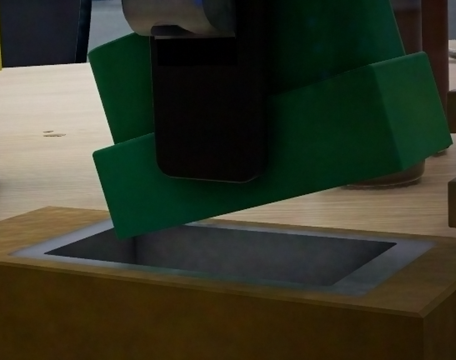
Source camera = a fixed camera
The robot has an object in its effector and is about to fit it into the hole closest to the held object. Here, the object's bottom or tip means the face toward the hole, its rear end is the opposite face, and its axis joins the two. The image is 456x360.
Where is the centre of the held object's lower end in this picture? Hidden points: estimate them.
(280, 193)
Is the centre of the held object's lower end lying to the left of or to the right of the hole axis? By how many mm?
14 mm right
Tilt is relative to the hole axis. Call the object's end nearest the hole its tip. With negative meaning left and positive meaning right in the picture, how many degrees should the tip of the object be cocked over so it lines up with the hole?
-14°
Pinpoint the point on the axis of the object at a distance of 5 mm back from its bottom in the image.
(273, 169)
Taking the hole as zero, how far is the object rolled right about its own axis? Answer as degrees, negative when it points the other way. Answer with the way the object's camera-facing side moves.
1
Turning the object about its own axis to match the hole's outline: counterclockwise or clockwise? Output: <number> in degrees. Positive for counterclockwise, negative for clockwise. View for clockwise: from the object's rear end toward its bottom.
-1
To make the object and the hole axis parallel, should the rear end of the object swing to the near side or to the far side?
Near side
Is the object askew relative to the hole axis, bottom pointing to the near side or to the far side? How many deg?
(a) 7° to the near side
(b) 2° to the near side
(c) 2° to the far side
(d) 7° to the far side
a
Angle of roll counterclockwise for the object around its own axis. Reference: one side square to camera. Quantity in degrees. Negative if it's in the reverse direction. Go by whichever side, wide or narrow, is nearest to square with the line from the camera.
-27
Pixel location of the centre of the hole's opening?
(215, 248)
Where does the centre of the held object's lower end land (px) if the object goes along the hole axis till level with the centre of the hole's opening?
(282, 245)
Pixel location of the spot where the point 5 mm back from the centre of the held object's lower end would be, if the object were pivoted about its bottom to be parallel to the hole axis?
(279, 168)
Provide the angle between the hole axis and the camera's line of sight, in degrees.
76
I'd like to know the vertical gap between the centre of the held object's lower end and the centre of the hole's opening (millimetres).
11
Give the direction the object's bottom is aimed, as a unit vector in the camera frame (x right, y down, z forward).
[0.29, 0.96, 0.02]
